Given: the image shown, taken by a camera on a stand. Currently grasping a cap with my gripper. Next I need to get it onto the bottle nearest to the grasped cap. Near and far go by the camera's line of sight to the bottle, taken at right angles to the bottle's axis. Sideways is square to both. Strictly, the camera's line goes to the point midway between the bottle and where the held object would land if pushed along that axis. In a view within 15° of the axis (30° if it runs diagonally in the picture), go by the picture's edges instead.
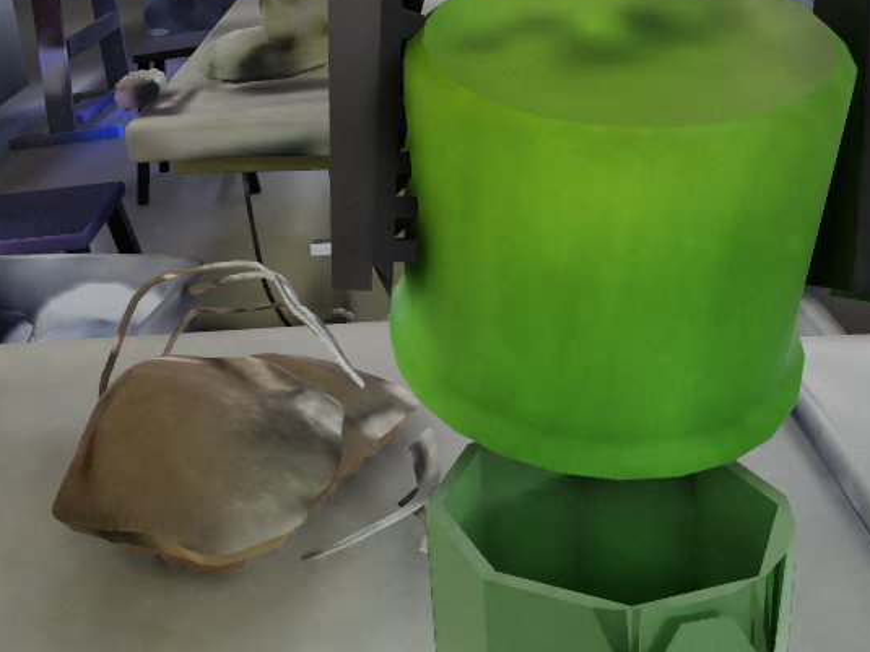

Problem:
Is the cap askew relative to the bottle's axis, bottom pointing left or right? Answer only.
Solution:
Left
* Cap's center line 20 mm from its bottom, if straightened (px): (575, 153)
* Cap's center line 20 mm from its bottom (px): (615, 177)
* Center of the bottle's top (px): (601, 504)

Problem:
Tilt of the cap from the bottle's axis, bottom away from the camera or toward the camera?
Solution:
Away

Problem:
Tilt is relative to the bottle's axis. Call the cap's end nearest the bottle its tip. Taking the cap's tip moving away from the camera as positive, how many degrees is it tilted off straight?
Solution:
15°

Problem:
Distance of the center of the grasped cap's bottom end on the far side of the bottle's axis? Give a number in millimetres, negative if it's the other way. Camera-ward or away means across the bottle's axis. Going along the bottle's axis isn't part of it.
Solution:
14.6

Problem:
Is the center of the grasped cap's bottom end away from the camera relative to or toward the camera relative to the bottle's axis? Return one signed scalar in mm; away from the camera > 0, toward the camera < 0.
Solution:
14.6
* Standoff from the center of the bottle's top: 9.2 mm
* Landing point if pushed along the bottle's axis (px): (581, 422)
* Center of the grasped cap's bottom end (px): (579, 343)
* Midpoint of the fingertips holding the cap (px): (602, 281)
